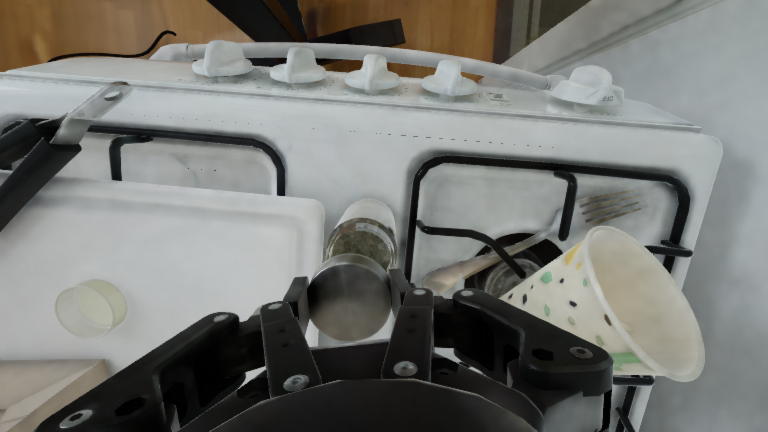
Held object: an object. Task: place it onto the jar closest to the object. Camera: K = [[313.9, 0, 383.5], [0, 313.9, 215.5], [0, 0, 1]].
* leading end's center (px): (351, 291)
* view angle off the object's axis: 26°
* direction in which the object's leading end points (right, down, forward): [0.02, -0.20, 0.98]
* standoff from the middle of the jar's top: 4 mm
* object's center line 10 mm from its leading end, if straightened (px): (349, 300)
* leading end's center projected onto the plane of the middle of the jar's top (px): (352, 288)

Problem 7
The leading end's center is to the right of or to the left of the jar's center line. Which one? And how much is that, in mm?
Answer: 1 mm left

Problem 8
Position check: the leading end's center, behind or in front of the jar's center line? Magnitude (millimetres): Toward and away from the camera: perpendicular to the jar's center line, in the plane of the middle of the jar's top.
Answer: 17 mm behind

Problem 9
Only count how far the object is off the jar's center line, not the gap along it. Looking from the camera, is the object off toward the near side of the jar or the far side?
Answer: Far side
